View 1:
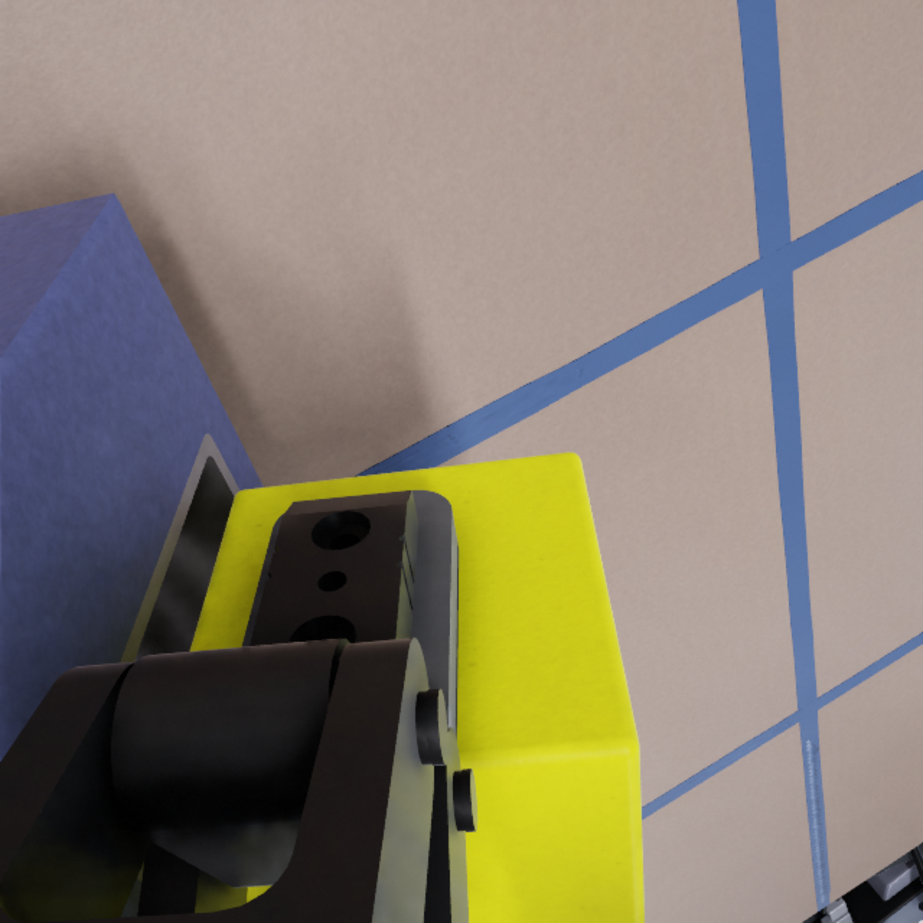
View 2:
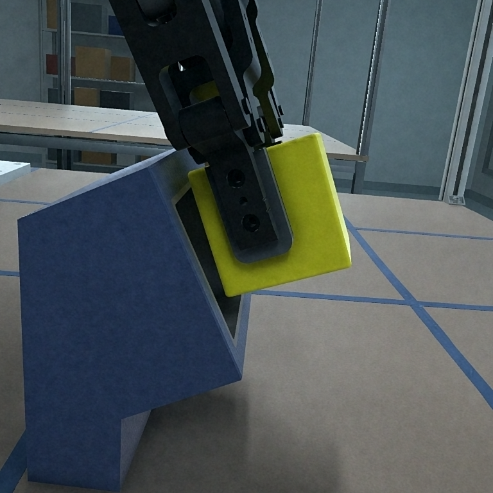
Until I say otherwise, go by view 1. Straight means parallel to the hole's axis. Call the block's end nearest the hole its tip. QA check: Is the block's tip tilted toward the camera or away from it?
The tip is tilted 7° toward the camera.

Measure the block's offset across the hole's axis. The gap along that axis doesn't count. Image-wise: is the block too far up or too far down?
Too far down

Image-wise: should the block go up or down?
Up

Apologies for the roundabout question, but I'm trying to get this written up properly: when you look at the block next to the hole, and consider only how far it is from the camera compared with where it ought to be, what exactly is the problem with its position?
It's too close to the camera
